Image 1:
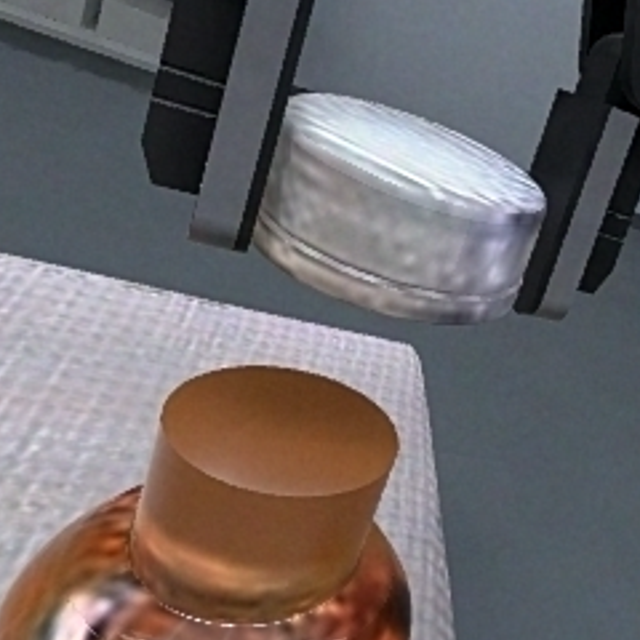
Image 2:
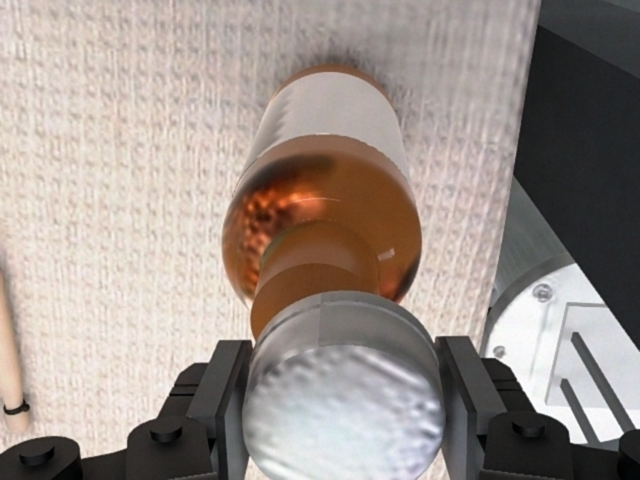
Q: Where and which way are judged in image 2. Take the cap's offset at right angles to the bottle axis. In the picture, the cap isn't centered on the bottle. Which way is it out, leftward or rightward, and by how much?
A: Rightward, 6.5 mm
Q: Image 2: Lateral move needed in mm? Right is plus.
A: -6.5 mm
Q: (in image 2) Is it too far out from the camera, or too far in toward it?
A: Too far in toward the camera, 5.9 mm.
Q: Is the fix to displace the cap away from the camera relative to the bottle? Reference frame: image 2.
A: Yes
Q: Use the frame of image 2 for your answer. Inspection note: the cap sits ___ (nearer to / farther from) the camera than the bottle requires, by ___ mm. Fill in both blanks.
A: Nearer to, 5.9 mm
